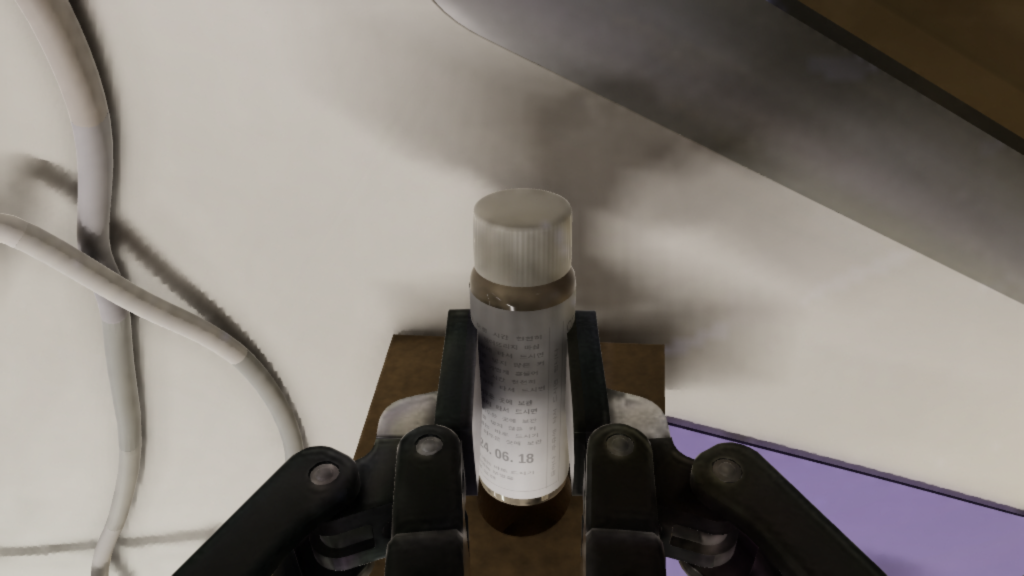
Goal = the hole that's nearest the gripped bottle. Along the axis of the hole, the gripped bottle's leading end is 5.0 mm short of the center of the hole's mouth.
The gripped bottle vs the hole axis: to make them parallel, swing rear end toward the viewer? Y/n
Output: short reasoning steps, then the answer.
If it were straight, the gripped bottle would be seen about 30° from end-on
It's seen about 45° from end-on
Its rear end leans 45 - 30 = 15° away from the viewer, so its leading end points toward the viewer
Answer: yes
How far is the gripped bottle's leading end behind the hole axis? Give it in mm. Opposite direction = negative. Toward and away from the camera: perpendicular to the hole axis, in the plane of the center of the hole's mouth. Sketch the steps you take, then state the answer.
Leading end at [523, 475], hole at [523, 491]
Gap along the axis ≈ 5.0 mm
Pushed straight in, it lands at [524, 484]
Its miss has a component of 5.9 px away from the viewer
Scale that way ≈ 3.36 px/mm
Offset = 5.9 / 3.36 = 1.8 mm
Answer: 1.8
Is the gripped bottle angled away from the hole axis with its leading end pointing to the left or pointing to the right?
left
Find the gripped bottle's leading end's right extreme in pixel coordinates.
[566, 471]
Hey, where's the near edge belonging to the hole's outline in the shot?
[531, 535]
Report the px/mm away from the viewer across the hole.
3.4
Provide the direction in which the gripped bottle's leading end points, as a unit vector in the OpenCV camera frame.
[0.01, 0.86, 0.51]
